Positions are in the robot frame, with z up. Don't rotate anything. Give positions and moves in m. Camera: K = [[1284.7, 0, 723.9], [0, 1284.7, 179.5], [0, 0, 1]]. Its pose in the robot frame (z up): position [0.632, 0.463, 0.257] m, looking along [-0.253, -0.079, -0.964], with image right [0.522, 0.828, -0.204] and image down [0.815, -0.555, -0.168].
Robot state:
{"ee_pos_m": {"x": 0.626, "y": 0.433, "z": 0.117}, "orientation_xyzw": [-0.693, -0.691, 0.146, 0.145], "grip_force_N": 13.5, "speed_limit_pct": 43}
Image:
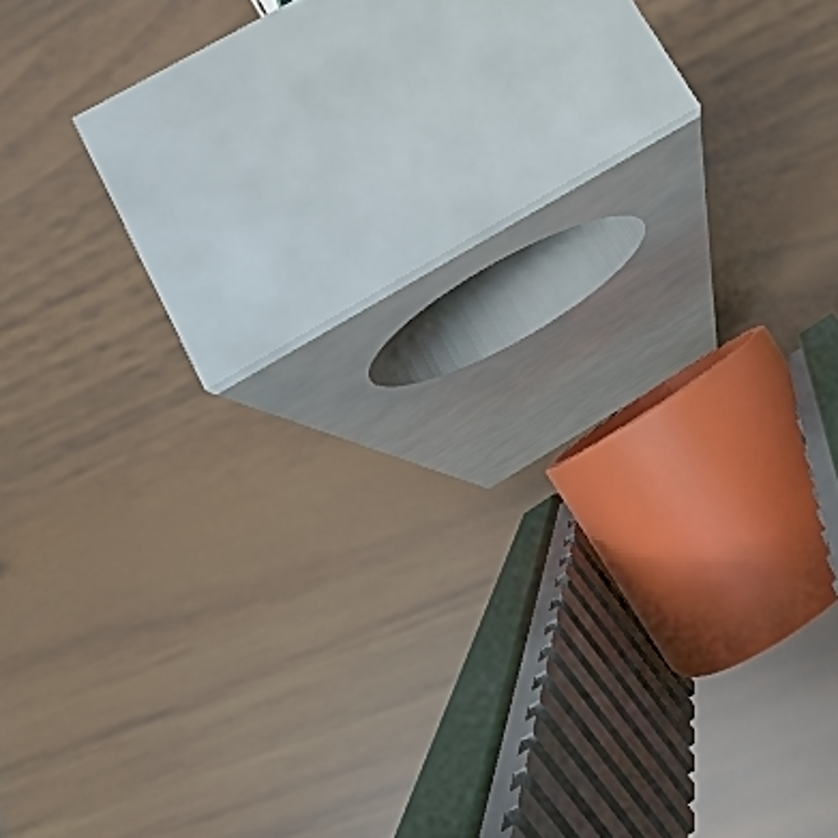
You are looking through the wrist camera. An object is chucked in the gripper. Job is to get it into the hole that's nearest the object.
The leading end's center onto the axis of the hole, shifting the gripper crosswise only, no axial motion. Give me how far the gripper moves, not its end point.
{"x": 0.000, "y": -0.002, "z": 0.022}
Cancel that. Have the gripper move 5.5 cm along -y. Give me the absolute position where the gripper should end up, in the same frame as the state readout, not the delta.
{"x": 0.626, "y": 0.378, "z": 0.117}
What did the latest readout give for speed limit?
43%
